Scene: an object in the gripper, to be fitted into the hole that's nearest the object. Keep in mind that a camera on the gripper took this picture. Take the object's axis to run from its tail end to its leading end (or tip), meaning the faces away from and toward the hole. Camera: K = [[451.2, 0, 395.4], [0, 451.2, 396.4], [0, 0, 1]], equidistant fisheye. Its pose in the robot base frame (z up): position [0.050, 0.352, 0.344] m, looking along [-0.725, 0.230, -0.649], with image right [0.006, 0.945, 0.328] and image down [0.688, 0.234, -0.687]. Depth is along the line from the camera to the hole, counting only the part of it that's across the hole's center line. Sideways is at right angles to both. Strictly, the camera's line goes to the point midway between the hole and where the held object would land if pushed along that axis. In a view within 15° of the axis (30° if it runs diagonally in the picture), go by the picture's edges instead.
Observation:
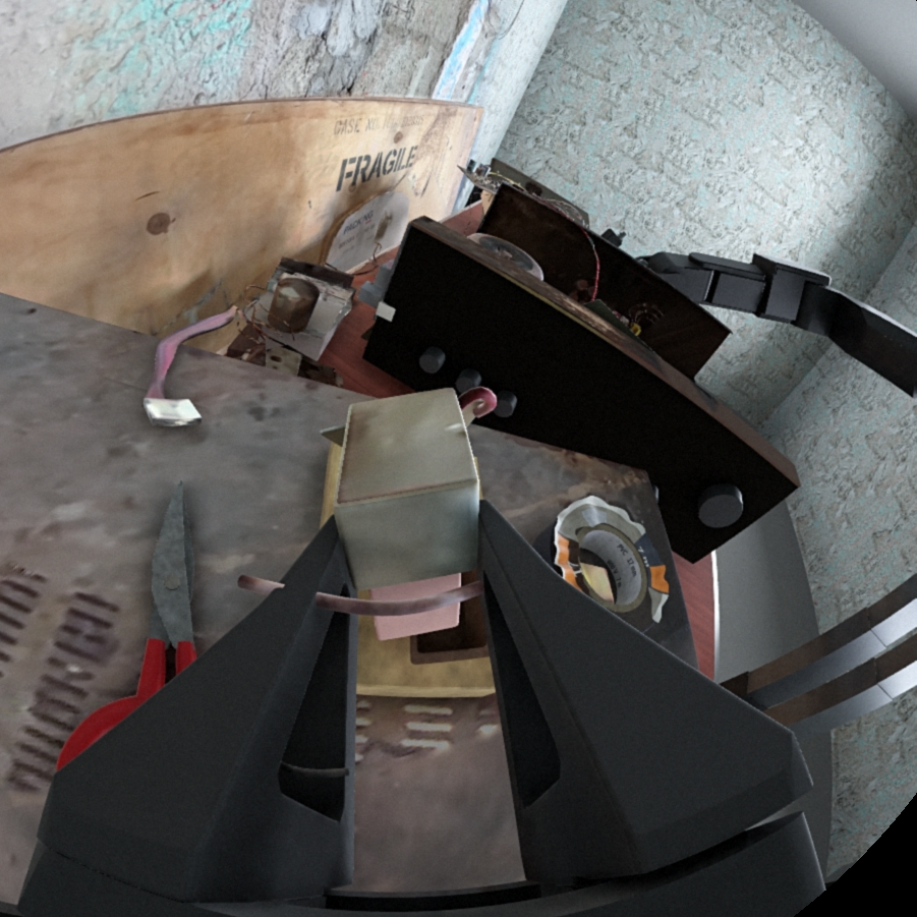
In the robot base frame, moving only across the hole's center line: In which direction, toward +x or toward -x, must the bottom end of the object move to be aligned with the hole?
-x
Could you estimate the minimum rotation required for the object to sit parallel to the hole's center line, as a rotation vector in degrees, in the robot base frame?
[-25, 16, 0]
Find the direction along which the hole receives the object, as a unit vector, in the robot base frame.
[0.00, 0.00, -1.00]
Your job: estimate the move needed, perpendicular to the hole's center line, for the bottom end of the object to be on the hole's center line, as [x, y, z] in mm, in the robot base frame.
[-1.5, 15.2, 0.0]
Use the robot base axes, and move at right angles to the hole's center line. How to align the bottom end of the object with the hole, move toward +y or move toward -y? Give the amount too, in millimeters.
+y, 15 mm
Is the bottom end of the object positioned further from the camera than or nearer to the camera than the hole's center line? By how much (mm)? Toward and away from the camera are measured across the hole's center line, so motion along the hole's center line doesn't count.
nearer, 12 mm
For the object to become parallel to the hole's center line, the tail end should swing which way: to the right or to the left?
right
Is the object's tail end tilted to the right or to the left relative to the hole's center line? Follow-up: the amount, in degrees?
left, 29 degrees
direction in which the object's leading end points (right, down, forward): [0.12, 0.88, 0.47]
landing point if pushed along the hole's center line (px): [404, 594]
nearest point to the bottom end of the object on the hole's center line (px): [464, 582]
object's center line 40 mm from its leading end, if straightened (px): [483, 511]
